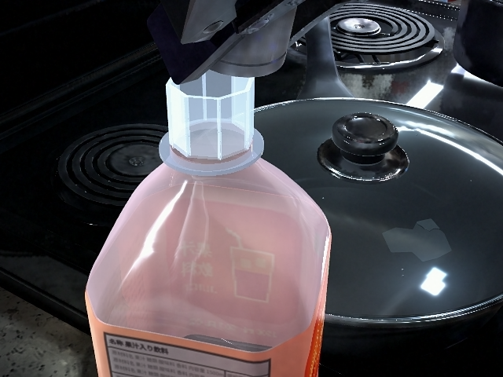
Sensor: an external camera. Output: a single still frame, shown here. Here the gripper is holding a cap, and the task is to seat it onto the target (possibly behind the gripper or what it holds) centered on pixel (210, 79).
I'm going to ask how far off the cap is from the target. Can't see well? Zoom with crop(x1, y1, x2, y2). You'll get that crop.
crop(130, 0, 340, 210)
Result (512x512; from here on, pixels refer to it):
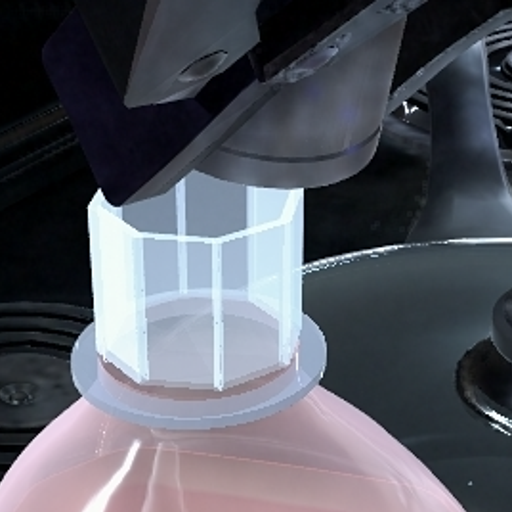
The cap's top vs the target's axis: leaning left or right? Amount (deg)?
10° right
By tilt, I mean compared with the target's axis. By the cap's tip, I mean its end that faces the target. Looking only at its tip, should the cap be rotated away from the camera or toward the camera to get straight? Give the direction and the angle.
Toward the camera, 10°
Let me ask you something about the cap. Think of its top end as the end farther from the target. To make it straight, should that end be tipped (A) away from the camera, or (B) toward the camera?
A
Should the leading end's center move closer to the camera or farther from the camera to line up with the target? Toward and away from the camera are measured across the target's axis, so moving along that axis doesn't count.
closer
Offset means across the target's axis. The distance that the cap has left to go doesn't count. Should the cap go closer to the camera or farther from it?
Closer
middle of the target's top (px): (197, 195)
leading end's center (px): (254, 119)
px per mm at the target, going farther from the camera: 3.5
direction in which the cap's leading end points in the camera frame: [-0.20, 0.71, 0.68]
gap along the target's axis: 6.0 mm
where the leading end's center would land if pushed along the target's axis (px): (254, 164)
